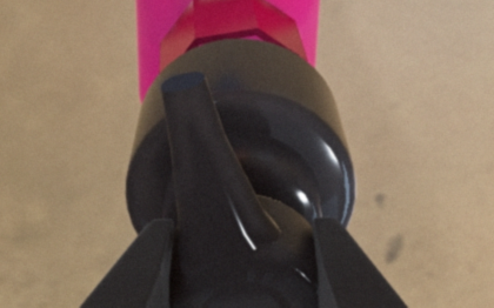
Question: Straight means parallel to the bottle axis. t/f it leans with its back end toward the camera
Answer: true
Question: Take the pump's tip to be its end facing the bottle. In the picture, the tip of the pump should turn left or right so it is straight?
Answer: left
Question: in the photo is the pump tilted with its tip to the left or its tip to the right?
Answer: right
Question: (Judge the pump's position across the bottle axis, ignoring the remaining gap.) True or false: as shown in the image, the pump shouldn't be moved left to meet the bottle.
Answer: True
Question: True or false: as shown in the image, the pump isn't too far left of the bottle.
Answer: False
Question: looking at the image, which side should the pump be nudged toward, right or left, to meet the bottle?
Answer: right
